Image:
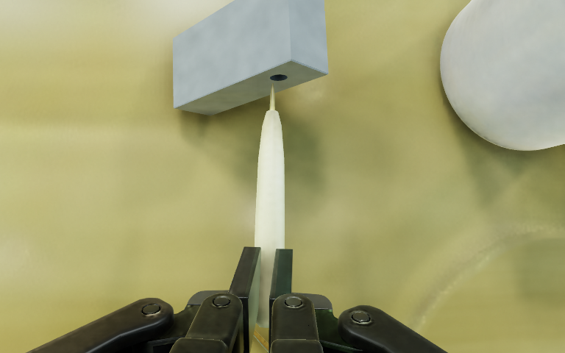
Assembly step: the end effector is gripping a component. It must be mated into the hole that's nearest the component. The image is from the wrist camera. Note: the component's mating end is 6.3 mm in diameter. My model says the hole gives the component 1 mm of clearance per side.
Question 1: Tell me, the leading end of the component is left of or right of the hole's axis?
left

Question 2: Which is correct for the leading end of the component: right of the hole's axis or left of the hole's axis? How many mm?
2.8 mm left

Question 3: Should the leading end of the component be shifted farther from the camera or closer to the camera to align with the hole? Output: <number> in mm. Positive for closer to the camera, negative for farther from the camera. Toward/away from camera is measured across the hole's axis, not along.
-3.7

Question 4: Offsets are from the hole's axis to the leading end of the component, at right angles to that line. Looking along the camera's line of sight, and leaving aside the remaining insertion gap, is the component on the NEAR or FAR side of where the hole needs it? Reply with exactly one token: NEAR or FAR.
NEAR

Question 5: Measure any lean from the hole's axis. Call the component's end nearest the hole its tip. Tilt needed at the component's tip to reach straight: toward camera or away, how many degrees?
Toward, 10°

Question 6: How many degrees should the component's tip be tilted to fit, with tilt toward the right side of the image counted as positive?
-3°
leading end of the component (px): (272, 83)
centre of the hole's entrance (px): (278, 77)
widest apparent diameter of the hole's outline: 17 px
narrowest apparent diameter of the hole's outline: 6 px
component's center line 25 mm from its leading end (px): (271, 134)
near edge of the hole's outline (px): (278, 74)
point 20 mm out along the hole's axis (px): (280, 119)
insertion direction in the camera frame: [-0.04, -0.99, 0.12]
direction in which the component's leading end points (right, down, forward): [0.01, -0.96, 0.30]
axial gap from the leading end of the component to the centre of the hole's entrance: 3.9 mm
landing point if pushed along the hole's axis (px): (272, 75)
